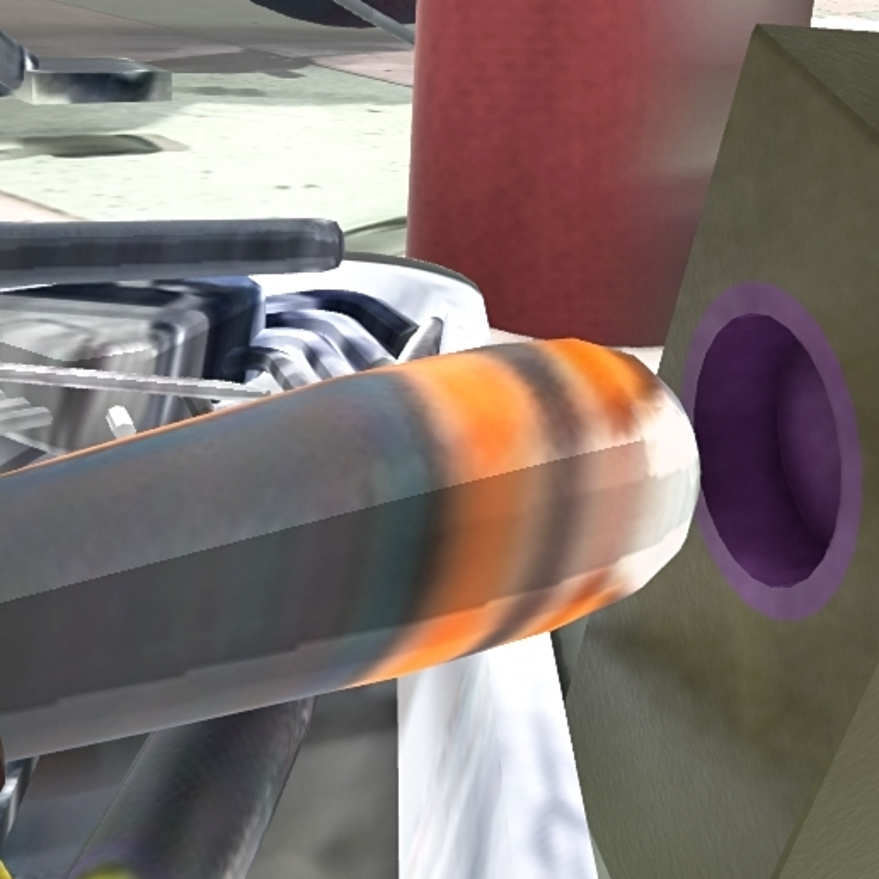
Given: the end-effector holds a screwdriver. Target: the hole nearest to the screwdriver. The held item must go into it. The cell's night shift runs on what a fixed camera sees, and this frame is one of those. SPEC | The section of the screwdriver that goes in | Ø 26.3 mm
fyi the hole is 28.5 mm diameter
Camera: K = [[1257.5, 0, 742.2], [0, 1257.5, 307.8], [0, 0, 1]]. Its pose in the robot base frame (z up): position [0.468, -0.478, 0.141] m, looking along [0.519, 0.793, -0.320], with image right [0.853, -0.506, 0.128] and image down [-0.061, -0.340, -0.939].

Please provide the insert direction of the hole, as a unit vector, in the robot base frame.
[1.00, 0.00, 0.00]

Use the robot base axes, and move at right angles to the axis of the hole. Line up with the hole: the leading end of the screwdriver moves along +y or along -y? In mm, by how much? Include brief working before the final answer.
Move down in the image ≈ 1.5 mm, along [0.00, -0.49, -0.87]
Move farther from the camera ≈ -2.7 mm, along [0.00, 0.87, -0.49]
y: 1.5 × -0.49 + -2.7 × 0.87 = -3.1 mm
=> -y, 3.1 mm

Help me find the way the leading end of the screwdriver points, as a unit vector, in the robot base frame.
[0.99, 0.00, 0.12]

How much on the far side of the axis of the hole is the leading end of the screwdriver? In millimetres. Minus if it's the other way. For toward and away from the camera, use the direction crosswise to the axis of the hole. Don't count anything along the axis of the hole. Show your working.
Leading end at (676,446), hole at (760,449)
Gap along the axis ≈ 8.3 mm
Pushed straight in, it lands at (745,436)
Its miss has a component of 13.3 px farther from the camera
Scale that way ≈ 4.89 px/mm
Offset = 13.3 / 4.89 = 2.7 mm
=> 2.7

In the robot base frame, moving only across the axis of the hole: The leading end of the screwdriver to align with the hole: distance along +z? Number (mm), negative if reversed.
0.0

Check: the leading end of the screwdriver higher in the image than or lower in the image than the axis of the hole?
Higher

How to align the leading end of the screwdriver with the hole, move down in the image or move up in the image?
Down

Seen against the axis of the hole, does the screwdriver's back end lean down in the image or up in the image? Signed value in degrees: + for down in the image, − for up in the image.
6

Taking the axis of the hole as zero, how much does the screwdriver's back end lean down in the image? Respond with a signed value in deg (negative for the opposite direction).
6

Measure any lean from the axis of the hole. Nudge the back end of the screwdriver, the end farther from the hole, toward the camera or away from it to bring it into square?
Toward the camera

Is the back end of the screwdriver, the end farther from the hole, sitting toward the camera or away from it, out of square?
Away from it

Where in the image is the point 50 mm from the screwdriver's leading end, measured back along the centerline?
(149,579)

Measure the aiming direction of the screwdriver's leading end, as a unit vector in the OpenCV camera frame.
[0.86, -0.17, 0.48]

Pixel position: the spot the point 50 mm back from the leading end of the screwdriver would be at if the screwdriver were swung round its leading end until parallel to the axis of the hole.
(142,517)
